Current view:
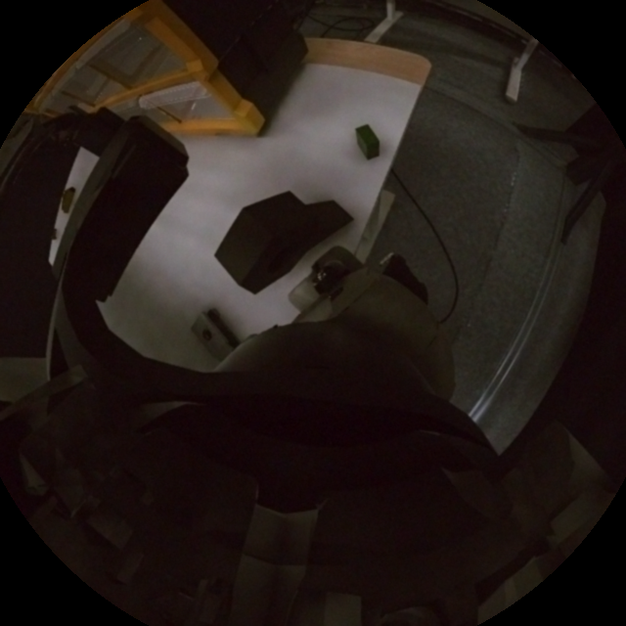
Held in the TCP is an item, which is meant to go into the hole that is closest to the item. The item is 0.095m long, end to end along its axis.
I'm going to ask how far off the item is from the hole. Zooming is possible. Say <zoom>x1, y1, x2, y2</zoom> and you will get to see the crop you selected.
<zoom>240, 210, 350, 320</zoom>
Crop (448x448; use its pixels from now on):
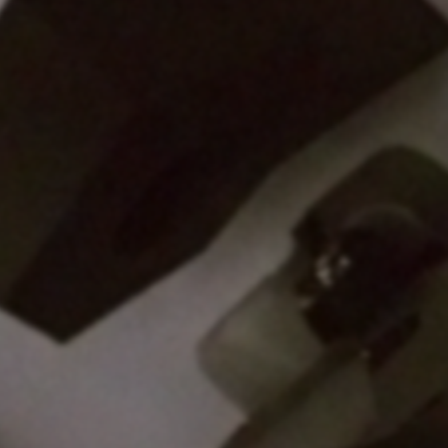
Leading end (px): (247,295)
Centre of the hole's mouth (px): (177,198)
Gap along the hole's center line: 21 mm
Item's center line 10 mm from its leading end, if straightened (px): (288,340)
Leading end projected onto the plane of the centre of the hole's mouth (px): (163,204)
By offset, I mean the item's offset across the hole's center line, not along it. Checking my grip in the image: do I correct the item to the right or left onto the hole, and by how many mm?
Right, 2 mm
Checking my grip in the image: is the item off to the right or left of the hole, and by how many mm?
Left, 2 mm
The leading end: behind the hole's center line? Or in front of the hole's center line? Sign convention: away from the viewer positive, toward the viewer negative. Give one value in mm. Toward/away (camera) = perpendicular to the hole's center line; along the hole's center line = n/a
-3
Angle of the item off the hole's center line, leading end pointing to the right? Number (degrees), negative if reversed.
0
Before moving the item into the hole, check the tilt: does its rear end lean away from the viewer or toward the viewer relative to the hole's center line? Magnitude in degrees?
Away, 13°
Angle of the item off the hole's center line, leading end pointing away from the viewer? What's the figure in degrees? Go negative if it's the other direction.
-13
